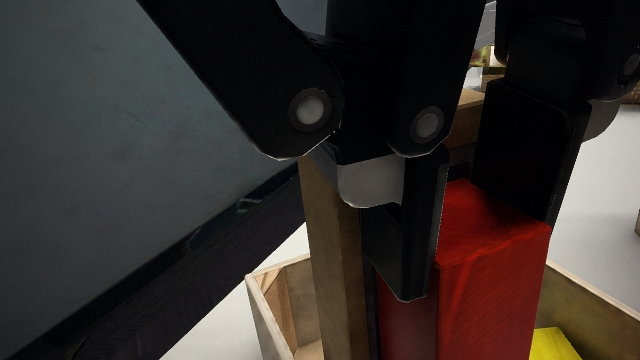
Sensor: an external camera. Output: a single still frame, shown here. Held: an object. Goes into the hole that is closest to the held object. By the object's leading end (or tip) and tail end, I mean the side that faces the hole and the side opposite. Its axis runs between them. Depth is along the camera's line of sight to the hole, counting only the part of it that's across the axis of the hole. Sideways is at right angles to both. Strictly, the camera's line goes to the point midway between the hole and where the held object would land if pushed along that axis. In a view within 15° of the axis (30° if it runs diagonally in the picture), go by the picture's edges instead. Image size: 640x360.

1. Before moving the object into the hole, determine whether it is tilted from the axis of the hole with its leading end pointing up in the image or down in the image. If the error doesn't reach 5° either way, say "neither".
neither

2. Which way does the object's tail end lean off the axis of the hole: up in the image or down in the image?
Down

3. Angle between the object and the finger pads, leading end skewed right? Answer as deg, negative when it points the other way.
0

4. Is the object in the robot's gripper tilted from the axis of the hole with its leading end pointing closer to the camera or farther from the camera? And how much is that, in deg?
0°

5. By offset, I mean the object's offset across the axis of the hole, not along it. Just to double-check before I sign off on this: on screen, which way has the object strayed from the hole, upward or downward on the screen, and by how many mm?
Downward, 1.9 mm

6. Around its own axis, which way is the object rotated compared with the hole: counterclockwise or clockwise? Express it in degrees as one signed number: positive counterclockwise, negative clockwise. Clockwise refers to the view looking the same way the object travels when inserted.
0

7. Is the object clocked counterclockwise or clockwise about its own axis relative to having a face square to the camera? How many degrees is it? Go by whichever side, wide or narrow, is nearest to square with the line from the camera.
Clockwise, 34°

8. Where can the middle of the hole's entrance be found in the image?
(420, 268)

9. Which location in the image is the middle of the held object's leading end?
(418, 275)

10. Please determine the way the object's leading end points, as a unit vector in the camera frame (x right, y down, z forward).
[-0.36, -0.38, 0.85]

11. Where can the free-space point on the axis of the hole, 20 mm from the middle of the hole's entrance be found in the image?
(467, 312)

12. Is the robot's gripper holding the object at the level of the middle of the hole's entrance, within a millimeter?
Yes

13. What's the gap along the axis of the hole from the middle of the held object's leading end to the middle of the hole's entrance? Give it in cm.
0.07 cm

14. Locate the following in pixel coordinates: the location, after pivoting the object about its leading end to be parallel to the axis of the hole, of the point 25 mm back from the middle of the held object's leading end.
(480, 334)

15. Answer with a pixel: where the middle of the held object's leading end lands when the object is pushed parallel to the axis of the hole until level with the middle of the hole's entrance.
(417, 274)
